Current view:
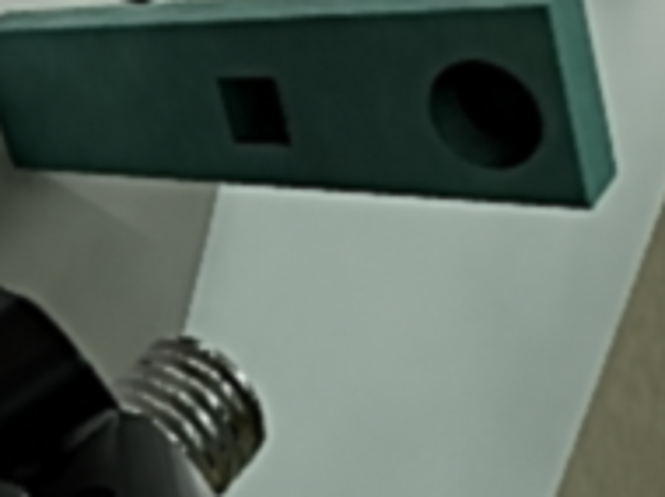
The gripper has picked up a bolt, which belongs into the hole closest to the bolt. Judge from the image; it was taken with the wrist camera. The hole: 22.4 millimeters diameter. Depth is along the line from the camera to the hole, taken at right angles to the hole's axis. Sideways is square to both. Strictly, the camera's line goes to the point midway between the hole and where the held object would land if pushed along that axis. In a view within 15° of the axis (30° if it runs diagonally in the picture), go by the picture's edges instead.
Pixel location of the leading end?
[213, 390]
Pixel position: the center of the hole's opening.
[483, 115]
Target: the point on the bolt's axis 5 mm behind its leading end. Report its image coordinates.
[189, 416]
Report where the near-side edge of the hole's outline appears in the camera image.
[518, 79]
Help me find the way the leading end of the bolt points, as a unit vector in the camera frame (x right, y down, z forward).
[0.61, -0.41, 0.68]
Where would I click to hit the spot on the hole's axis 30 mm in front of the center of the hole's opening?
[410, 191]
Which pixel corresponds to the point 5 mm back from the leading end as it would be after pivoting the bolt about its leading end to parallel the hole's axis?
[190, 414]
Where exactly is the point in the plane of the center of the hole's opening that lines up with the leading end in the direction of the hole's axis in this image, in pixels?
[481, 113]
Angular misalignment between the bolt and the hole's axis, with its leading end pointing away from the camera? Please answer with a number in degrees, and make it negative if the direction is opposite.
-5
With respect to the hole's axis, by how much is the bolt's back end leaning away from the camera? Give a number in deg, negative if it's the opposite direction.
5
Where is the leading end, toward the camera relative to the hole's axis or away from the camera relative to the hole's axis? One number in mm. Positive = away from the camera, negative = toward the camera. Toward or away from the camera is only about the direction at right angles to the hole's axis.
0
